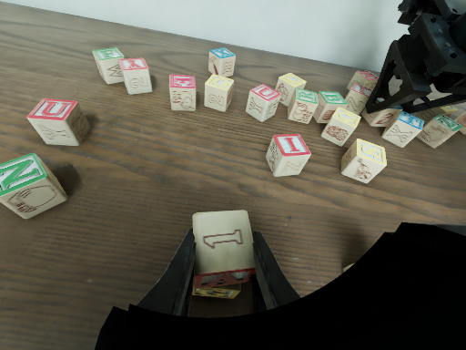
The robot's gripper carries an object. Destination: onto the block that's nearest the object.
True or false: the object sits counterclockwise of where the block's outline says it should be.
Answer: True.
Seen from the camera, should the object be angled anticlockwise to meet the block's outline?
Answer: No
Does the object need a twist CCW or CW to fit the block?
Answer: It needs an 11.9° twist CW.
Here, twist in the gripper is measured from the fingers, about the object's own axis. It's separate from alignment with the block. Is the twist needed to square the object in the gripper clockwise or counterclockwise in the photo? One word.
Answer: clockwise
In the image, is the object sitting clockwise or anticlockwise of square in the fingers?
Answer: anticlockwise
